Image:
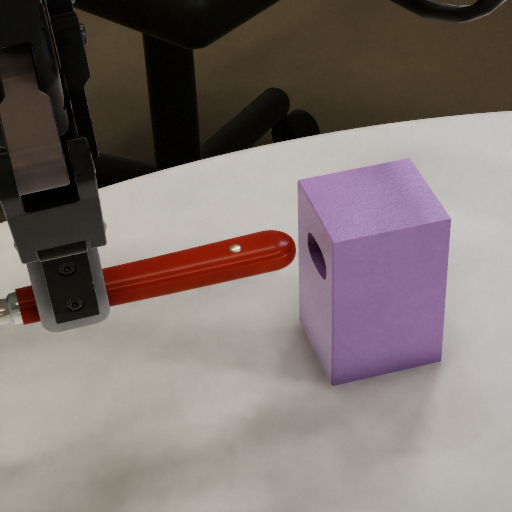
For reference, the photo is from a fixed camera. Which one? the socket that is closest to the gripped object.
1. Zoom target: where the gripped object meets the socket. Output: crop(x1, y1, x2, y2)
crop(110, 90, 390, 370)
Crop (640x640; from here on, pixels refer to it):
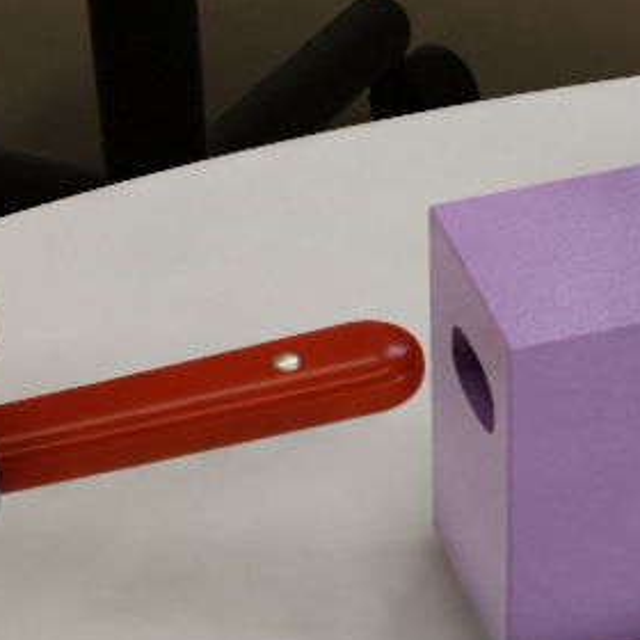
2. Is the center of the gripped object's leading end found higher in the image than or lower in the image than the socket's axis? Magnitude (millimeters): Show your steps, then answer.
Leading end at (422, 353), socket at (472, 379)
Gap along the axis ≈ 7.1 mm
Pushed straight in, it lands at (469, 343)
Its miss has a component of 35.5 px up in the image
Scale that way ≈ 6.91 px/mm
Offset = 35.5 / 6.91 = 5.1 mm
=> Higher, 5.1 mm
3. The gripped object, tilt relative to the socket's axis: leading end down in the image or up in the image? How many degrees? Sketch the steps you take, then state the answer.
Leading end at (422, 353)
50 mm back along its center line: (85, 439)
If it were straight, that would be at (84, 423)
The difference has a component of 16.3 px down in the image
At about 7.08 px/mm, that's 16.3 / 7.08 = 2.3 mm
Its rear end leans asin(2.3 / 50) = 3° that way, so its leading end points up in the image
=> Up, 3°
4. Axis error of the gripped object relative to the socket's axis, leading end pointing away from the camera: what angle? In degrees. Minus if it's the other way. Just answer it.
-3
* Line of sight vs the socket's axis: 76°
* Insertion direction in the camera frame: [0.96, -0.20, 0.21]
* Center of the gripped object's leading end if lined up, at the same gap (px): (426, 388)
